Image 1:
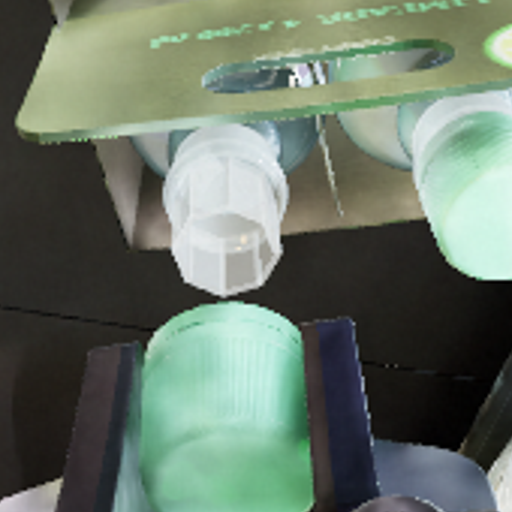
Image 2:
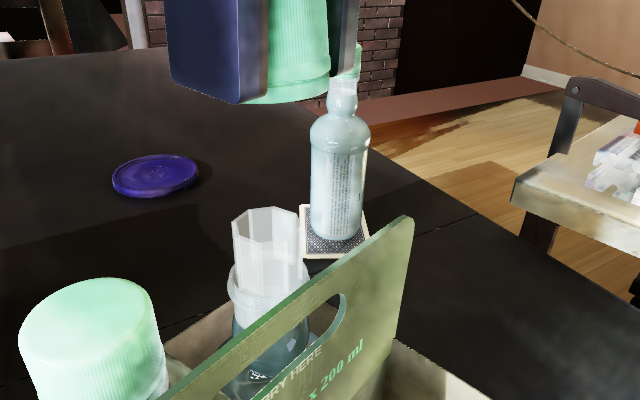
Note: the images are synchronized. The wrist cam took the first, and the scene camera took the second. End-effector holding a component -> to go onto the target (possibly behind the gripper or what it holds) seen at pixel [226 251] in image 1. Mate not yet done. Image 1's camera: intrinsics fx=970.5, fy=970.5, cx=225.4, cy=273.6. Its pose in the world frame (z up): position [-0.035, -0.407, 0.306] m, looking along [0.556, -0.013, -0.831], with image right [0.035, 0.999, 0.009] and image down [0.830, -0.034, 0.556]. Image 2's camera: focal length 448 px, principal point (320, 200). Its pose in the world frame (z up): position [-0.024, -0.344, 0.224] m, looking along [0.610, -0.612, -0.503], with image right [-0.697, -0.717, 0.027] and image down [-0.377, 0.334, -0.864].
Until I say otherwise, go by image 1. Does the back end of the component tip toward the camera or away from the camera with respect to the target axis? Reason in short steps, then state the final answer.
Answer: If it were straight, the component would be seen about 39° from end-on
It's seen about 45° from end-on
Its back end leans 45 - 39 = 6° away from the camera, so its leading end points toward the camera
So: away
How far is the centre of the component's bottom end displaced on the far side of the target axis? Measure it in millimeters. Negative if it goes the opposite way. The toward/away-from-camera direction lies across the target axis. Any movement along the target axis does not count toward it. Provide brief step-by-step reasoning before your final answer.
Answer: Image 1: leading end at (227, 364), target at (226, 251)
Image 2: leading end at (276, 90), target at (266, 224)
Let g be the gap along the axis, d the offset away from image 1's camera, and s the offset to the right in image 1
s ≈ -0.1 mm
In image 1 it looks 16.8 mm out along the axis: 0.54 g + 0.84 d = 16.8
In image 2 it looks 31.0 mm out along the axis: 0.84 g + 0.45 d - 0.32 s = 31.0
Solving: g = 39.9 mm, d = -5.6 mm
So: -5.6
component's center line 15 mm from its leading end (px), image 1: (230, 441)
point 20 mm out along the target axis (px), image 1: (227, 314)
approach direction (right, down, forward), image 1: [-0.01, -0.56, 0.83]
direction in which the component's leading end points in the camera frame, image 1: [-0.03, -0.64, 0.77]
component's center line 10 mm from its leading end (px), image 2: (271, 45)
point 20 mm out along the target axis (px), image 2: (264, 161)
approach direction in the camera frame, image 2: [-0.03, 0.86, 0.50]
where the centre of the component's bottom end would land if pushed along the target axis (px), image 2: (279, 233)
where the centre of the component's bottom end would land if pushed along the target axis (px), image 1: (225, 225)
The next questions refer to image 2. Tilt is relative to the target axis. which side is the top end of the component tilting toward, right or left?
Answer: left
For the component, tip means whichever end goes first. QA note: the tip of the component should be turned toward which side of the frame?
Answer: Left
